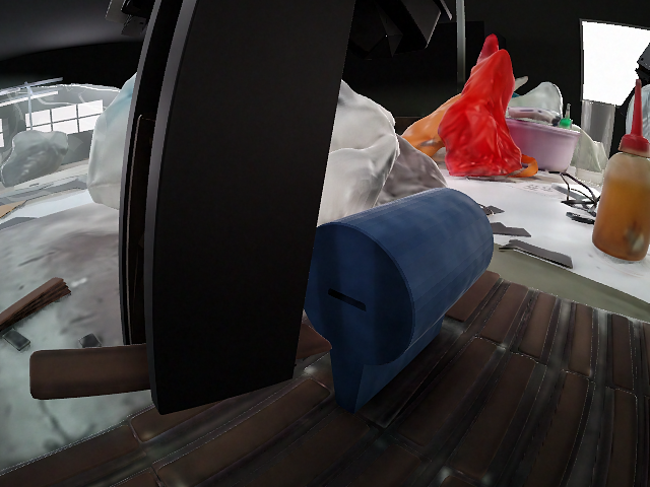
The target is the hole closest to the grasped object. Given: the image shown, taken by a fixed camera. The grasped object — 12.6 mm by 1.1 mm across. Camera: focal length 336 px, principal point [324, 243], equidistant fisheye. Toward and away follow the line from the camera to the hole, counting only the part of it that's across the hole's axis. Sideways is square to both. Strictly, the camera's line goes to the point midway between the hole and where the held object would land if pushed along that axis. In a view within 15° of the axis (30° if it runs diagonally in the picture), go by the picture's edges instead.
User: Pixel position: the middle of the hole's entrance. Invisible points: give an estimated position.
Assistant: [346, 299]
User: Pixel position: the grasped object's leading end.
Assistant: [318, 334]
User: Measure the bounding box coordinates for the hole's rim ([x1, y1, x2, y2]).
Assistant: [327, 288, 366, 310]
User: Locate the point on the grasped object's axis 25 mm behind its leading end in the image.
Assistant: [229, 351]
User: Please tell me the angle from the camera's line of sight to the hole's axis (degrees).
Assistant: 49
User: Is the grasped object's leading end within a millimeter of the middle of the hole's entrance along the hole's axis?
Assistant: No
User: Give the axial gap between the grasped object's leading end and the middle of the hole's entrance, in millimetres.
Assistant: 12
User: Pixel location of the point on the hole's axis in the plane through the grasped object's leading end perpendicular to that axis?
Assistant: [313, 318]
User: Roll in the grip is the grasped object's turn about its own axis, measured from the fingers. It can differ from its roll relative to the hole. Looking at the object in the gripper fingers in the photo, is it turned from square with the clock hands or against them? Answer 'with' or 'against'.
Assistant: with
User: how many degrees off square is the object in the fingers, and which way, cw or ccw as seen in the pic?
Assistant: 9° cw
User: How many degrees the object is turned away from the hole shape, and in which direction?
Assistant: 5° clockwise
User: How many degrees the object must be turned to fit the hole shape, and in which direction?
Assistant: 5° counterclockwise
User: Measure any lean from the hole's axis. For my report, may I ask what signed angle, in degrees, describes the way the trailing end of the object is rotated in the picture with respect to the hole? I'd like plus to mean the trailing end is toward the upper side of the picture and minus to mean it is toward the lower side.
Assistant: +15°
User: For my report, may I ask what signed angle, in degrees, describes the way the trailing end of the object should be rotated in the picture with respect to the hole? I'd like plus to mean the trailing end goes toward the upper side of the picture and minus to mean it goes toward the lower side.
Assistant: -15°
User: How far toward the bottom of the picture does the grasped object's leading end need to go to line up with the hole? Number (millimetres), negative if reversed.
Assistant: -4
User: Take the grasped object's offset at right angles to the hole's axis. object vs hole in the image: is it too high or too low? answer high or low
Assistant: low
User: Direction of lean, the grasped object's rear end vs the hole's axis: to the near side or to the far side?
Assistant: Near side
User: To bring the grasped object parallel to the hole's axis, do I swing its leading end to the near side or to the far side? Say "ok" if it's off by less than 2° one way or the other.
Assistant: Near side
